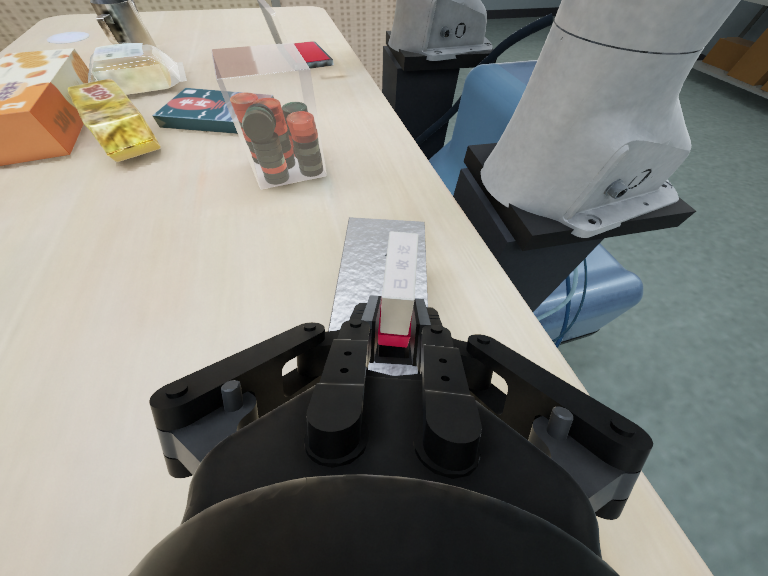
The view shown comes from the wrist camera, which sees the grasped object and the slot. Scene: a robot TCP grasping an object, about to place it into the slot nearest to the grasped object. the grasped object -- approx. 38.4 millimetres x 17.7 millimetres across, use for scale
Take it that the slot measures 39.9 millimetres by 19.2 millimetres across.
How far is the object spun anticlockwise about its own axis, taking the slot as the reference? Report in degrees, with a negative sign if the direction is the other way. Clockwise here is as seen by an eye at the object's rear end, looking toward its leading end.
-3
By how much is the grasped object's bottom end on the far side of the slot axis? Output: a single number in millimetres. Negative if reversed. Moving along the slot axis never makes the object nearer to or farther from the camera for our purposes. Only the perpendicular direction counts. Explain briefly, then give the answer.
Leading end at (395, 316), slot at (394, 327)
Gap along the axis ≈ 7.7 mm
Pushed straight in, it lands at (394, 322)
Its miss has a component of 5.6 px further from the camera
Scale that way ≈ 1.38 px/mm
Offset = 5.6 / 1.38 = 4.1 mm
So: 4.1
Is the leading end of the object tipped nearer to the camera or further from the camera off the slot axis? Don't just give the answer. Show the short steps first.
Leading end at (395, 316)
50 mm back along its center line: (399, 279)
If it were straight, that would be at (401, 267)
The difference has a component of 12.3 px nearer to the camera
At about 1.66 px/mm, that's 12.3 / 1.66 = 7.4 mm
Its rear end leans asin(7.4 / 50) = 9° that way, so its leading end points further from the camera
So: Further
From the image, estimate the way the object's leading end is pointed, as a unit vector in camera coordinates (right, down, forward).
[0.00, 0.44, 0.90]
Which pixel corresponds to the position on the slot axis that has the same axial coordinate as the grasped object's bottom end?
(395, 322)
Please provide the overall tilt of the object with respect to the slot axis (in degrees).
9 deg
